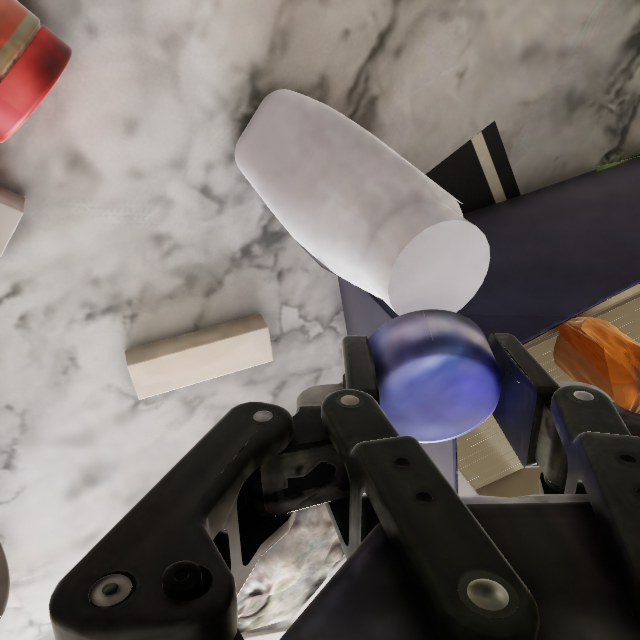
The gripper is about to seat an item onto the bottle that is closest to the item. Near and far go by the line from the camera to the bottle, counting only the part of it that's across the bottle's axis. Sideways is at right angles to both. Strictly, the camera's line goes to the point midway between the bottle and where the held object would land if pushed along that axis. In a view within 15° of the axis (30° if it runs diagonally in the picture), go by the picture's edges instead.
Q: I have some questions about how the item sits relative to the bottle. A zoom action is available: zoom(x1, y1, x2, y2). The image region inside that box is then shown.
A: zoom(210, 130, 550, 470)
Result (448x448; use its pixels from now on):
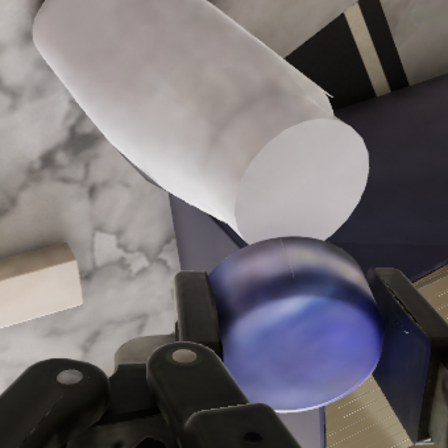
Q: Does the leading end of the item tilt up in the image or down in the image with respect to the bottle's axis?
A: Up
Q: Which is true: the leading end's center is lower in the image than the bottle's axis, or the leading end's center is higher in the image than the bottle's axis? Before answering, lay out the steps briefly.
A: Leading end at [280, 303], bottle at [302, 191]
Gap along the axis ≈ 16.5 mm
Pushed straight on, it lands at [246, 265]
Its miss has a component of 92.5 px down in the image
Scale that way ≈ 4.22 px/mm
Offset = 92.5 / 4.22 = 21.9 mm
=> Lower
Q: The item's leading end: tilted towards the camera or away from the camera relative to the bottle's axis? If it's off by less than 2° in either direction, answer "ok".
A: Away
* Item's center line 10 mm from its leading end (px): [287, 335]
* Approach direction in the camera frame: [-0.36, -0.51, 0.78]
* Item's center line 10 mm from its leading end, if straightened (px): [303, 330]
